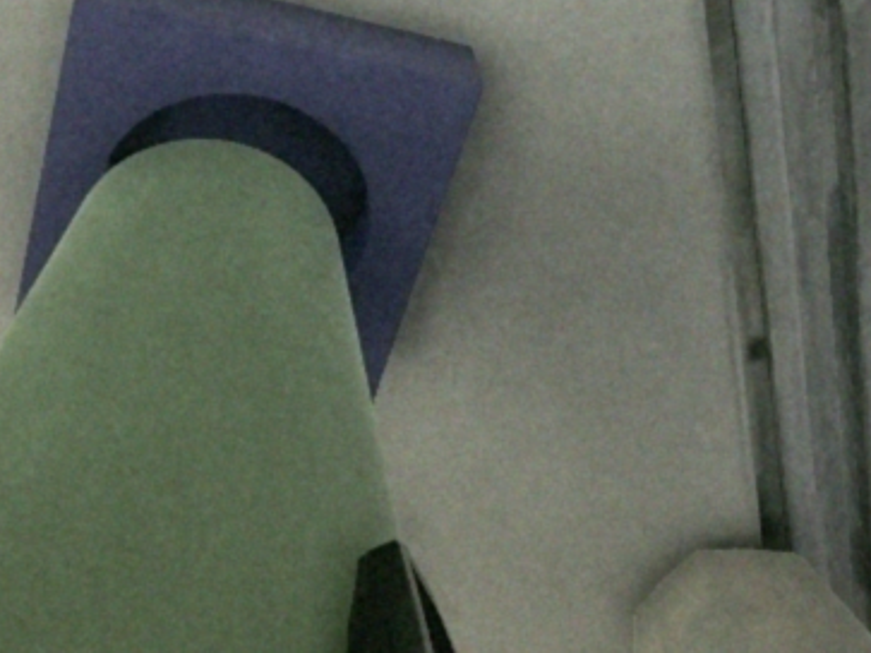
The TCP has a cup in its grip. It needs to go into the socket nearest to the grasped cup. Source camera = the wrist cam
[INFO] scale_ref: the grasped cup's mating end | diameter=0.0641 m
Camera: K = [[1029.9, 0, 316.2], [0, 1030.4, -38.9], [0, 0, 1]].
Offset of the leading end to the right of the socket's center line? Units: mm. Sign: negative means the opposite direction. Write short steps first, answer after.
Leading end at [207, 250], socket at [233, 215]
Gap along the axis ≈ 17.8 mm
Pushed straight in, it lands at [215, 206]
Its miss has a component of 19.7 px left
Scale that way ≈ 4.05 px/mm
Offset = 19.7 / 4.05 = 4.9 mm
Answer: -4.9

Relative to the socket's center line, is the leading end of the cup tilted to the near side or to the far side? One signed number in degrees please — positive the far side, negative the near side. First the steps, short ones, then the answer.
If it were straight, the cup would be seen about 37° from end-on
It's seen about 37° from end-on
Its rear end leans 37 - 37 = 0°
Answer: 0

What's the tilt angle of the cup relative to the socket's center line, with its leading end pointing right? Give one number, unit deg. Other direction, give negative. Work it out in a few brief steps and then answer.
Leading end at [207, 250]
50 mm back along its center line: [178, 415]
If it were straight, that would be at [177, 415]
The difference has a component of 0.6 px right
At about 5.41 px/mm, that's 0.6 / 5.41 = 0.1 mm
Its rear end leans asin(0.1 / 50) = 0° that way
Answer: 0

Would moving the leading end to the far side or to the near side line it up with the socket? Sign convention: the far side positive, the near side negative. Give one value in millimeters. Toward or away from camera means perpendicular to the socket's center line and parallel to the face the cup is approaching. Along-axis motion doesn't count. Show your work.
Leading end at [207, 250], socket at [233, 215]
Gap along the axis ≈ 17.8 mm
Pushed straight in, it lands at [215, 206]
Its miss has a component of 6.6 px to the near side
Scale that way ≈ 3.44 px/mm
Offset = 6.6 / 3.44 = 1.9 mm
Answer: 1.9

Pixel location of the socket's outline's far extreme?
[214, 326]

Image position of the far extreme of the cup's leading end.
[190, 353]

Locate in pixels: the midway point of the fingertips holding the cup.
[407, 642]

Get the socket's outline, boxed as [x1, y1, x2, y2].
[96, 93, 370, 327]

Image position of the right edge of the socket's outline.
[368, 236]

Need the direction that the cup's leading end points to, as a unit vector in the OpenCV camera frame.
[0.01, -0.35, 0.94]

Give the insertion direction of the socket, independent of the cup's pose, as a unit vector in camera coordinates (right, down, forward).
[0.01, -0.35, 0.94]
